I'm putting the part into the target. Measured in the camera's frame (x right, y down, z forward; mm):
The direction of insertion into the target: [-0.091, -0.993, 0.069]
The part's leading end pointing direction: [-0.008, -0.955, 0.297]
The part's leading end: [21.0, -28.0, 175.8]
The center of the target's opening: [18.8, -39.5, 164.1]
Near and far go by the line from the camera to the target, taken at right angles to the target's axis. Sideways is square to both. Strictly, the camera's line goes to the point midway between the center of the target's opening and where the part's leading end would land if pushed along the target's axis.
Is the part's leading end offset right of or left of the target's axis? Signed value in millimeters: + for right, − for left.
-1
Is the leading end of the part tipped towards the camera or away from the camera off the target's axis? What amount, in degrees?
away, 13.9°
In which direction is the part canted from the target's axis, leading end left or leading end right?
right
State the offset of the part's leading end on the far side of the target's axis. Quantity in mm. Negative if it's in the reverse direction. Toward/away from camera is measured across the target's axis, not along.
+13
